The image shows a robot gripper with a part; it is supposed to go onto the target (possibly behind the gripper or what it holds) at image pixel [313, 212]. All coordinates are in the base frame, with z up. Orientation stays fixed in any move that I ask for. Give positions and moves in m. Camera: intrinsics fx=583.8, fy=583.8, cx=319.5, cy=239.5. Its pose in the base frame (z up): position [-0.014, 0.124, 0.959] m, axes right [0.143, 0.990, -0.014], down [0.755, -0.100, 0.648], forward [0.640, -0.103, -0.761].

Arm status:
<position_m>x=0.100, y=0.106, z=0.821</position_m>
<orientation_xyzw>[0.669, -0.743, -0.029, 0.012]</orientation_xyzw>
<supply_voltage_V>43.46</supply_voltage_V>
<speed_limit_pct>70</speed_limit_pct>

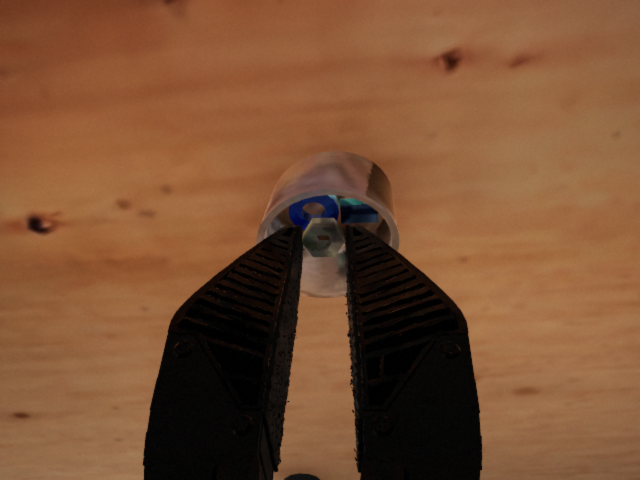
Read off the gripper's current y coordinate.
0.106 m

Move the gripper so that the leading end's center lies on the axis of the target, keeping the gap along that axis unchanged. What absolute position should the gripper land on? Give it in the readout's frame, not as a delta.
x=0.097, y=0.103, z=0.821
